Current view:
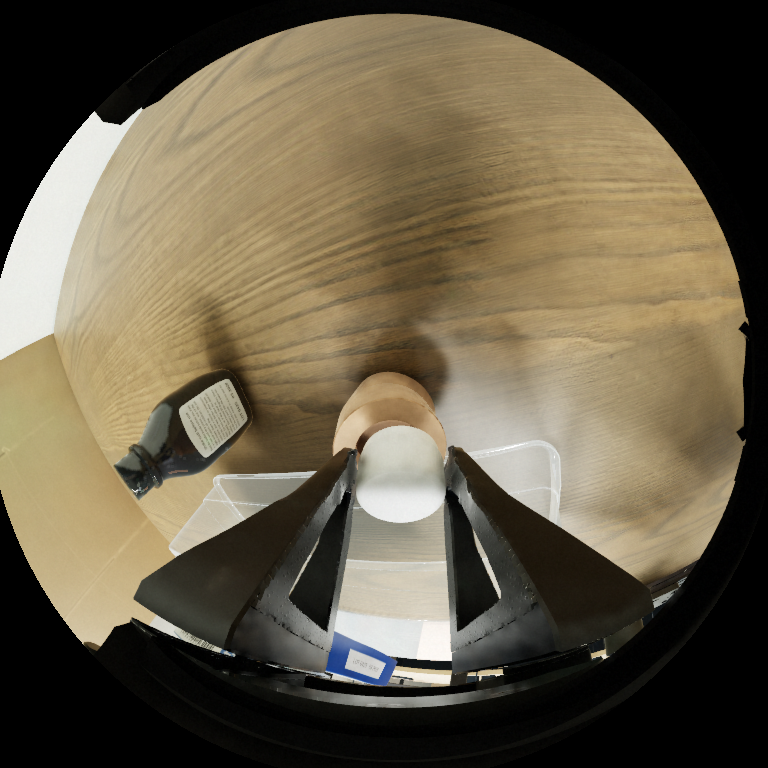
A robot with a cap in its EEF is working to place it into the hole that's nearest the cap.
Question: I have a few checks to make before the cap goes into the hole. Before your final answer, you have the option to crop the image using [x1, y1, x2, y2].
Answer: [300, 310, 490, 500]
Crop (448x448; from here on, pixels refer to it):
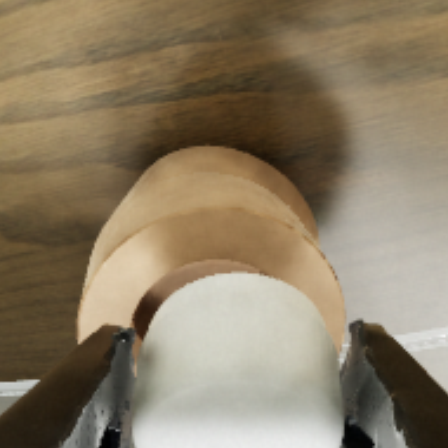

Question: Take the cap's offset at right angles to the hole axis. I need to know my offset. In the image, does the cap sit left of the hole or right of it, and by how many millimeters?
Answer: Right of it, 4 mm

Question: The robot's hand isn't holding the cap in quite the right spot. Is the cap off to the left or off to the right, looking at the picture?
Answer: It's off to the right.

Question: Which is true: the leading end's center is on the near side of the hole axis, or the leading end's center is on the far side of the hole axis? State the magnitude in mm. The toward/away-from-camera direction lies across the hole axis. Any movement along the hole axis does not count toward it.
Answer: Near side, 6 mm

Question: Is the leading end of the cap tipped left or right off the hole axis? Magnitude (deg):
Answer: Right, 9 degrees

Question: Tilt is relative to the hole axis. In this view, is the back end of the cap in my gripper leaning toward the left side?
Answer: Yes

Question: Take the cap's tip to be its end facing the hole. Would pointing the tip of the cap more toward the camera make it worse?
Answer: Yes

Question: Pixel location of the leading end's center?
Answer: (237, 345)

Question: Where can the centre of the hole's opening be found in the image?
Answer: (214, 337)

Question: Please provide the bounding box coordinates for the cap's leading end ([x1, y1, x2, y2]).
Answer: [147, 271, 326, 407]

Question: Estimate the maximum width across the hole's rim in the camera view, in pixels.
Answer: 168 px

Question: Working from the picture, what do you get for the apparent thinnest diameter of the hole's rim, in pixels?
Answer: 145 px

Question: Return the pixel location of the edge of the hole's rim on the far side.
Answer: (229, 404)

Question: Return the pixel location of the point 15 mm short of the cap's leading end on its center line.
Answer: (238, 412)

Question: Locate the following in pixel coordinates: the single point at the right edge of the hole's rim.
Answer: (296, 318)

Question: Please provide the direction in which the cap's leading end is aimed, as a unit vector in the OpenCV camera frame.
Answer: [0.04, -0.43, 0.90]

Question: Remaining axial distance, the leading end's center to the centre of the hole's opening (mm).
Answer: 16 mm

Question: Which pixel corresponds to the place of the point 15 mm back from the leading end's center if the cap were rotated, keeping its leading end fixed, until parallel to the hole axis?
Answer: (251, 396)

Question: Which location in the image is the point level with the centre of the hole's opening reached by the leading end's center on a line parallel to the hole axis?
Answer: (226, 303)
